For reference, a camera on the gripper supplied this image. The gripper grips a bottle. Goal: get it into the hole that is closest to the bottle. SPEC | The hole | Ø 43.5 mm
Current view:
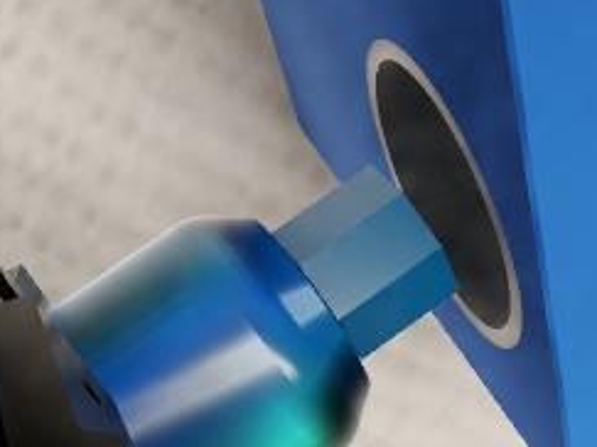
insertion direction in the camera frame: [0.91, -0.40, 0.13]

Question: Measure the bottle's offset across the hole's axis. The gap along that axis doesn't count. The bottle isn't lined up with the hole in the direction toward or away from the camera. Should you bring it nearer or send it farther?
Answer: Farther
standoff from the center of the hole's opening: 6.8 mm
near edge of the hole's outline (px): (475, 178)

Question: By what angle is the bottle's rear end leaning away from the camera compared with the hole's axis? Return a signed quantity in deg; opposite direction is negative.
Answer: -0.5
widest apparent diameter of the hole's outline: 293 px
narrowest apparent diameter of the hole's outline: 72 px
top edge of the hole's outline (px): (379, 63)

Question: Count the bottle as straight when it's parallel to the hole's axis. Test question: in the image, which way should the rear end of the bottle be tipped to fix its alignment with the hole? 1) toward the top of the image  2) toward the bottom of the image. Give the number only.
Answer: 1
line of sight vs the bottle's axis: 78.0°
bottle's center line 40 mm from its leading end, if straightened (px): (154, 344)
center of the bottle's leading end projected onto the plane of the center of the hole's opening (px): (452, 212)
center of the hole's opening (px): (438, 196)

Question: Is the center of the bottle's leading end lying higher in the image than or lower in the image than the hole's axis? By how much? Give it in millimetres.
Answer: lower, 3.0 mm
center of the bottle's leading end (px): (410, 231)
